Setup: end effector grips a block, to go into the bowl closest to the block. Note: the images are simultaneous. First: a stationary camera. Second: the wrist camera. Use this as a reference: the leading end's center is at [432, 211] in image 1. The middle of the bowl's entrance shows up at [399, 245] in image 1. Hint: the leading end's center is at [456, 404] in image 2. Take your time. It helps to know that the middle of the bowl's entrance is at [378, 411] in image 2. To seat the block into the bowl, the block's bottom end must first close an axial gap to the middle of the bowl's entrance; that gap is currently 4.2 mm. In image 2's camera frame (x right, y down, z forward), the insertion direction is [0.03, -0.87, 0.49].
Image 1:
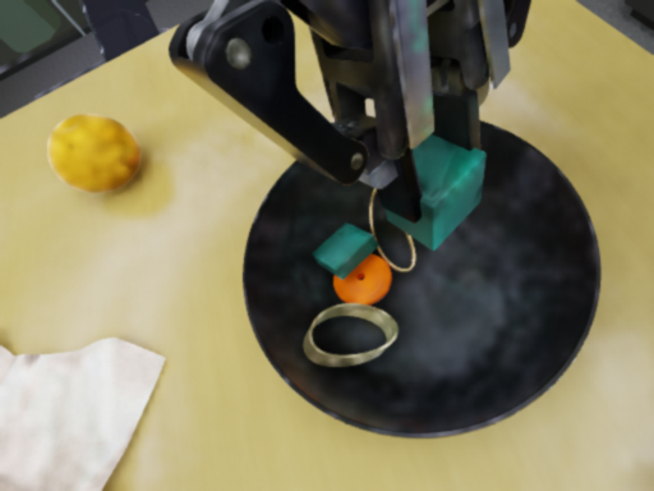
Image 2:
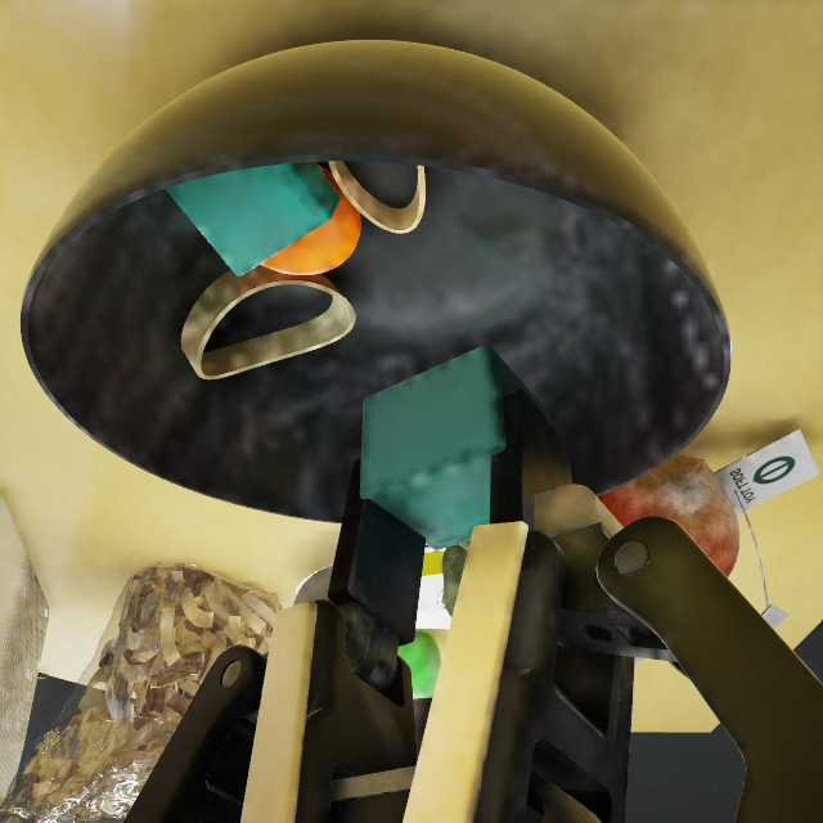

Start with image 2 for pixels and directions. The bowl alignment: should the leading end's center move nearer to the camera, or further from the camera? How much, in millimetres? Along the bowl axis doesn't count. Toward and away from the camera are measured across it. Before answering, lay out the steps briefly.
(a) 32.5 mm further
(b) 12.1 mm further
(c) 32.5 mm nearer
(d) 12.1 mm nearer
Image 2: leading end at [456, 404], bowl at [378, 411]
Image 1: leading end at [432, 211], bowl at [399, 245]
Let g be the gap along the axis, d the offset away from image 2's camera, and s the offset to the right in image 2
s ≈ 19.7 mm
In image 2 it looks -2.8 mm out along the axis: 0.87 g + 0.49 d - 0.03 s = -2.8
In image 1 it looks 14.0 mm out along the axis: 0.41 g - 0.91 d + 0.06 s = 14.0
Solving: g = 4.3 mm, d = -12.1 mm
Answer: b

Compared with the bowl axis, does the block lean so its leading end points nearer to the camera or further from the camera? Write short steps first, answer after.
Leading end at [456, 404]
20 mm back along its center line: [457, 474]
If it were straight, that would be at [457, 480]
The difference has a component of 5.1 px nearer to the camera
At about 1.82 px/mm, that's 5.1 / 1.82 = 2.8 mm
Its rear end leans asin(2.8 / 20) = 8° that way, so its leading end points further from the camera
Answer: further

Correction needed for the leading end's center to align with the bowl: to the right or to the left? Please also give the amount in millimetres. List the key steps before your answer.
Leading end at [456, 404], bowl at [378, 411]
Gap along the axis ≈ 4.2 mm
Pushed straight in, it lands at [456, 389]
Its miss has a component of 78.0 px to the right
Scale that way ≈ 3.96 px/mm
Offset = 78.0 / 3.96 = 19.7 mm
Answer: left, 19.7 mm

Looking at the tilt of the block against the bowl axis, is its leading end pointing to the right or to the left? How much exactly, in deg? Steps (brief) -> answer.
Leading end at [456, 404]
20 mm back along its center line: [457, 474]
If it were straight, that would be at [457, 480]
The difference has a component of 0.6 px to the left
At about 4.4 px/mm, that's 0.6 / 4.4 = 0.1 mm
Its rear end leans asin(0.1 / 20) = 0° that way
Answer: 0 deg
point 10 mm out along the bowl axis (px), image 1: [397, 236]
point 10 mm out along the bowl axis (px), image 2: [376, 445]
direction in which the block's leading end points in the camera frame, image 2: [0.03, -0.80, 0.60]
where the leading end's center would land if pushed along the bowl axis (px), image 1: [432, 215]

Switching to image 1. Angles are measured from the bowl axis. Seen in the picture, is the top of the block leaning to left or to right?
left
